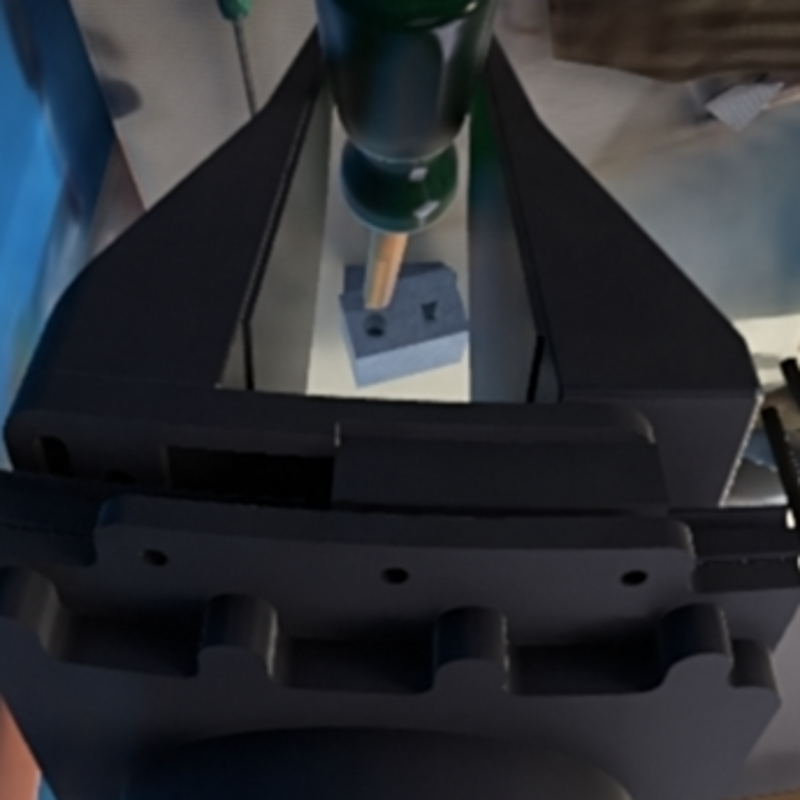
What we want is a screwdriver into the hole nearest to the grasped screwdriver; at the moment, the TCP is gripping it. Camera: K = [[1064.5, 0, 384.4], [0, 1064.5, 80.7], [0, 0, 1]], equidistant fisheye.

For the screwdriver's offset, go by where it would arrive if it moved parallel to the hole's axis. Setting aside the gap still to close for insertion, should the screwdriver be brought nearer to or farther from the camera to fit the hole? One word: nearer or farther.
nearer

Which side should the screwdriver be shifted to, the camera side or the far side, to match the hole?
The camera side, 6 mm.

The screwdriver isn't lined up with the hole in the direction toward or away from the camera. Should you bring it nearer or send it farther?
Nearer

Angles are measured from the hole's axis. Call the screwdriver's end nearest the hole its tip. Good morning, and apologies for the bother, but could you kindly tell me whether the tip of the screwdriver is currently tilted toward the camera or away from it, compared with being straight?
Away

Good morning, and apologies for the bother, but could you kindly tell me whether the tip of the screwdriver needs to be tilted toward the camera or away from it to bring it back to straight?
Toward

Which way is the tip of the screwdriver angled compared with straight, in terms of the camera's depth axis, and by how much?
Away from the camera, 5°
